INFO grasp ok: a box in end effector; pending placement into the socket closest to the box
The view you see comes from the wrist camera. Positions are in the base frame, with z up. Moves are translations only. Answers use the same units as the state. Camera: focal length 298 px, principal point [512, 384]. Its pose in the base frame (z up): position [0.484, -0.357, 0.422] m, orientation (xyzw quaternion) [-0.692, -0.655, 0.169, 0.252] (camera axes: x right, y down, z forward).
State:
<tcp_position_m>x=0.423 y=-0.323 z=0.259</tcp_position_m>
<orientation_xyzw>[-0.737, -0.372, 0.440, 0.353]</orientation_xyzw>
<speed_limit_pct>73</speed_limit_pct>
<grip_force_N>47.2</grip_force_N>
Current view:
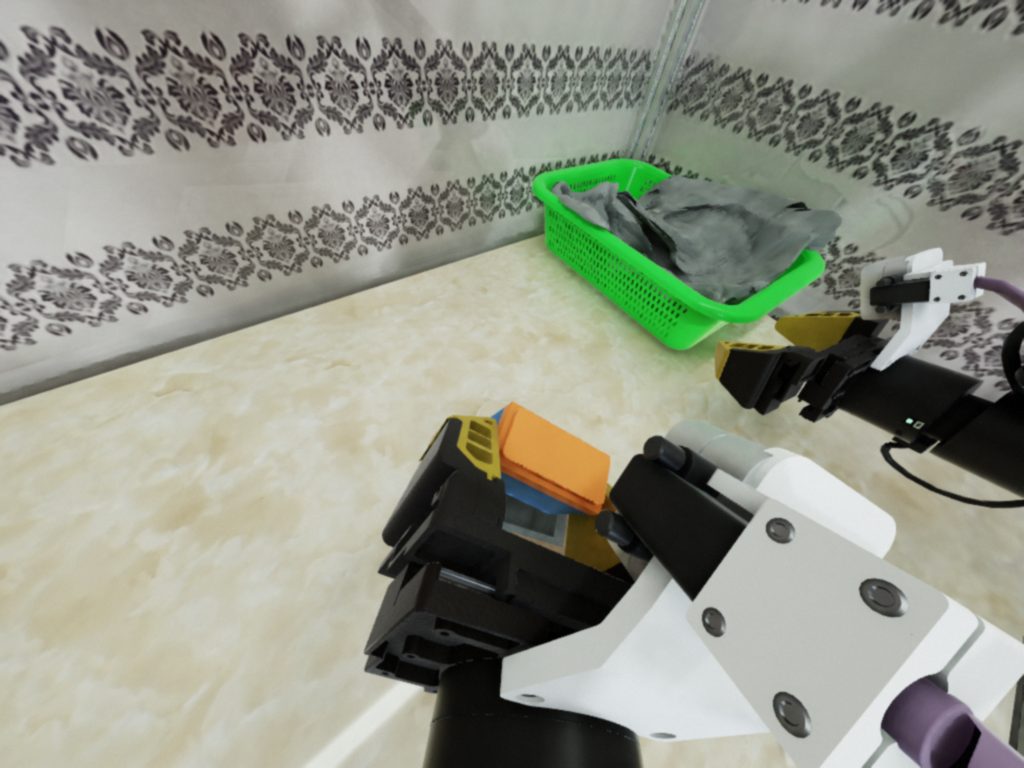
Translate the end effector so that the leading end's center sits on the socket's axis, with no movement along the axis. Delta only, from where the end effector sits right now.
x=0.013 y=-0.001 z=-0.003

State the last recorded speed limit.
73%
